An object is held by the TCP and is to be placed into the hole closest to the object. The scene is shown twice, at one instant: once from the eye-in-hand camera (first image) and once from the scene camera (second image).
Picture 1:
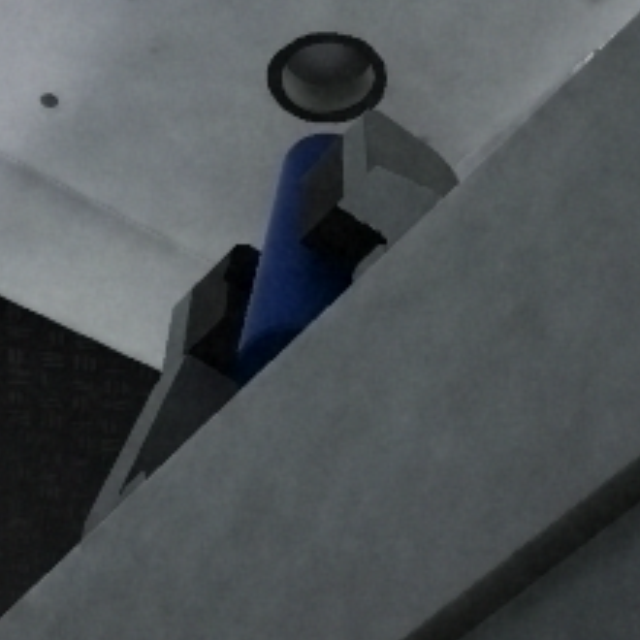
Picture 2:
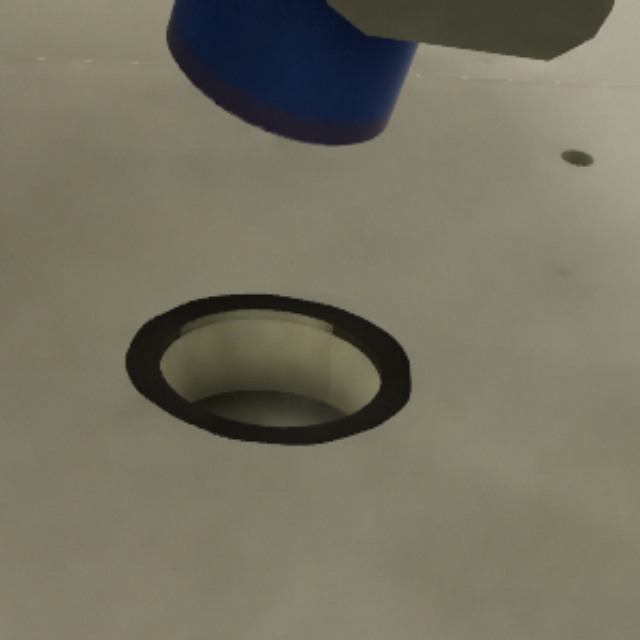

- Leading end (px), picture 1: (329, 174)
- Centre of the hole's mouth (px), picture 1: (328, 79)
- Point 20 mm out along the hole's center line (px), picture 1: (328, 156)
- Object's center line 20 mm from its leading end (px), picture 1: (318, 244)
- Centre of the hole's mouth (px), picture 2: (272, 366)
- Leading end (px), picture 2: (279, 78)
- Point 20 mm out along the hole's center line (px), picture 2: (279, 132)
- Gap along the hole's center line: 24 mm
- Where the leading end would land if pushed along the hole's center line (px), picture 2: (270, 366)
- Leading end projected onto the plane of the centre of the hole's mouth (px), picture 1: (328, 79)
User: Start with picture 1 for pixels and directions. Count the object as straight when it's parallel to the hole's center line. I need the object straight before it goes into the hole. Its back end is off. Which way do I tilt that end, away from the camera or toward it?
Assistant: Away from the camera.
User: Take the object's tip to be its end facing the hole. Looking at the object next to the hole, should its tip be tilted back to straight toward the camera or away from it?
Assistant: Its tip should be tilted back toward the camera.
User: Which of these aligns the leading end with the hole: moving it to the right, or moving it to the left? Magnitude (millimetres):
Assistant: 0 mm
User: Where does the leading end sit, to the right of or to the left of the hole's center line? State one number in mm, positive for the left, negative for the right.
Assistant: 0
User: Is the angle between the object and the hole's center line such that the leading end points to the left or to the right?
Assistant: Right
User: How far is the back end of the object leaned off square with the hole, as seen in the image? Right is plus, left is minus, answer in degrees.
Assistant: -5°
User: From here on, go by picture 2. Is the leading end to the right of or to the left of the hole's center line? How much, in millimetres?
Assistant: 0 mm
